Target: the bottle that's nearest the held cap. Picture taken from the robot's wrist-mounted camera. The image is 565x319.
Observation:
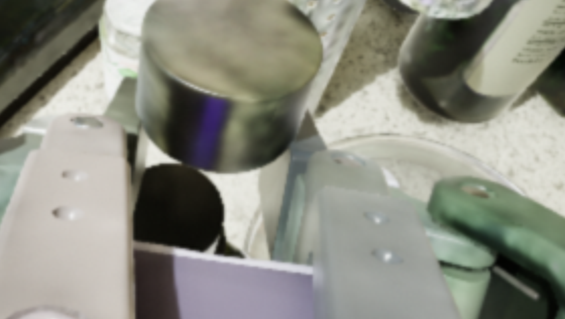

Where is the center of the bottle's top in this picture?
(171, 209)
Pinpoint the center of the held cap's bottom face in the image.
(217, 112)
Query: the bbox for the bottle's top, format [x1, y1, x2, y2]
[117, 162, 224, 261]
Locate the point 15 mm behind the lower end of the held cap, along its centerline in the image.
(230, 51)
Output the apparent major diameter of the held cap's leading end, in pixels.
162 px
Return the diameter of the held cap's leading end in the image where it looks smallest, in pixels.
115 px
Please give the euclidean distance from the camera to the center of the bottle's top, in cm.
15.0 cm
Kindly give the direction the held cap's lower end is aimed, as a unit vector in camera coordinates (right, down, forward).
[-0.15, 0.68, 0.72]
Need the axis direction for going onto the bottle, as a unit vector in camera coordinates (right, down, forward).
[-0.13, 0.52, 0.84]
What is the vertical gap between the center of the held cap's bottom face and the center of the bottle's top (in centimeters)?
3.7 cm
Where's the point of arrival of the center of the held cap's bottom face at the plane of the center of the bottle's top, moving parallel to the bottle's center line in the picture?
(198, 196)
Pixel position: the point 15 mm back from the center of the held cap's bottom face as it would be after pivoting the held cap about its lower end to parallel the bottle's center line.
(228, 64)
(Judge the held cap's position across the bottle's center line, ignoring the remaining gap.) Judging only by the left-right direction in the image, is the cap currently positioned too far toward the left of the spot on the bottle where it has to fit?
No
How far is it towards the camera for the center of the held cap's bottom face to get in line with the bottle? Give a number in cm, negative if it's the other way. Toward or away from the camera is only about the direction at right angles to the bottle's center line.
0.4
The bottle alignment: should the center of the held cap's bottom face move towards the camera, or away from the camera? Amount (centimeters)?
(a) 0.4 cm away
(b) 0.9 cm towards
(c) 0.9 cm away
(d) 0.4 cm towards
d
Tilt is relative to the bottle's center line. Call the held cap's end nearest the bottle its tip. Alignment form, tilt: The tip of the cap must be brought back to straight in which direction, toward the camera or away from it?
The tip must be brought back 12° away from the camera.
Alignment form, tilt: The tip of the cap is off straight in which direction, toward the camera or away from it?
The tip is off straight by 12° toward the camera.
